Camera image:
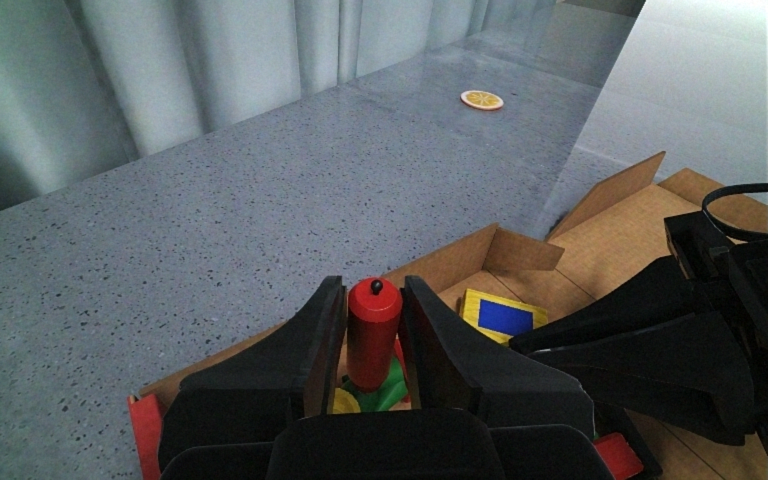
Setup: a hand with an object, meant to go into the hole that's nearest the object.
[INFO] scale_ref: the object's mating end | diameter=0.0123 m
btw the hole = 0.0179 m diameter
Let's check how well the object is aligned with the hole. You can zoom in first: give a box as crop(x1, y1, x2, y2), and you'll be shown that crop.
crop(250, 270, 460, 480)
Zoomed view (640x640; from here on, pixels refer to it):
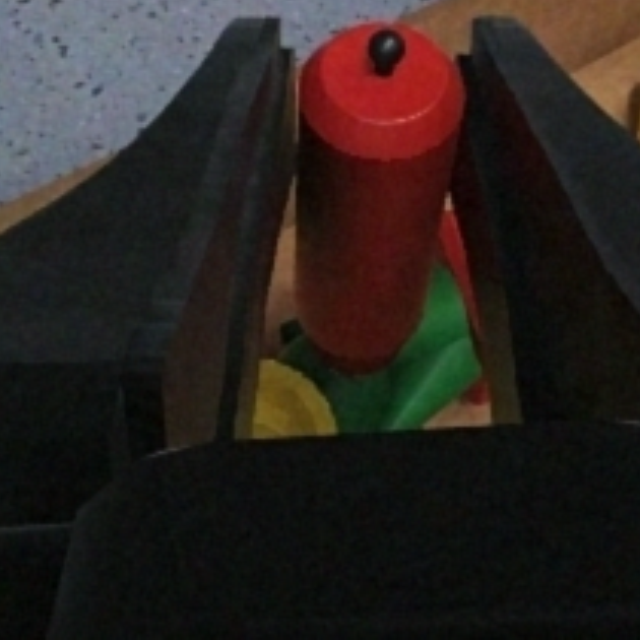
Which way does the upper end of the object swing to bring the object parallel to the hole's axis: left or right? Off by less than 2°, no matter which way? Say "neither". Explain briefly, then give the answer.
Bottom at (355, 334)
50 mm back along its center line: (382, 89)
If it were straight, that would be at (384, 91)
The difference has a component of 2.3 px left
At about 10.43 px/mm, that's 2.3 / 10.43 = 0.2 mm
Its upper end leans asin(0.2 / 50) = 0° that way
So: neither
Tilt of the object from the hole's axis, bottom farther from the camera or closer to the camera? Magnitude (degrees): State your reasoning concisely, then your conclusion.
If it were straight, the object would be seen about 26° from end-on
It's seen about 26° from end-on
Its upper end leans 26 - 26 = 0°
So: 0°
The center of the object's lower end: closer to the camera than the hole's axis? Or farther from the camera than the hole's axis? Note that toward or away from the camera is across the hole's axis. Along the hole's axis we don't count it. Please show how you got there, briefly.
Bottom at (355, 334), hole at (246, 446)
Gap along the axis ≈ 16.0 mm
Pushed straight in, it lands at (349, 389)
Its miss has a component of 58.8 px farther from the camera
Scale that way ≈ 7.66 px/mm
Offset = 58.8 / 7.66 = 7.7 mm
So: farther
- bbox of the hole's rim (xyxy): [173, 376, 317, 524]
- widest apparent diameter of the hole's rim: 152 px
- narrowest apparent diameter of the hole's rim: 139 px
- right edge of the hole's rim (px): (318, 447)
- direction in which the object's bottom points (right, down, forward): [-0.08, 0.73, 0.68]
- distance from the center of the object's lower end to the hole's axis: 15.4 mm
